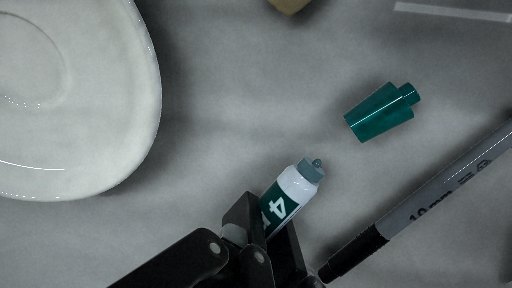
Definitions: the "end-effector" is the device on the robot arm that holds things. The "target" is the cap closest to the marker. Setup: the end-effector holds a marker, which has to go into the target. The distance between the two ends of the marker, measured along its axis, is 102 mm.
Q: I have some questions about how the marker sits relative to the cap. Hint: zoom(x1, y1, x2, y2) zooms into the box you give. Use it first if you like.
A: zoom(200, 78, 410, 288)
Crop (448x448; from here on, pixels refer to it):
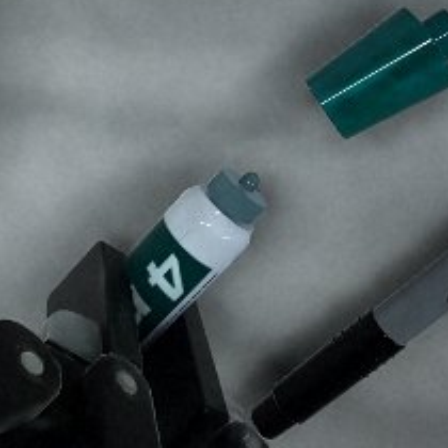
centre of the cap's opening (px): (325,109)
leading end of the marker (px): (257,173)
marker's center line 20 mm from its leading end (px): (194,240)
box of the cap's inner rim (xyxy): [306, 82, 343, 137]
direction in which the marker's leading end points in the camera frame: [0.62, -0.73, -0.27]
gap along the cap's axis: 18.4 mm
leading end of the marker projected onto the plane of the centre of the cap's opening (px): (335,126)
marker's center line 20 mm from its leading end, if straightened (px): (179,221)

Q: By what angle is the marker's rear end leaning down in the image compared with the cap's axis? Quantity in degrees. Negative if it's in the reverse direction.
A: 15

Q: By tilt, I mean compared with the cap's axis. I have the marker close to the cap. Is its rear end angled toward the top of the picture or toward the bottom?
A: Bottom
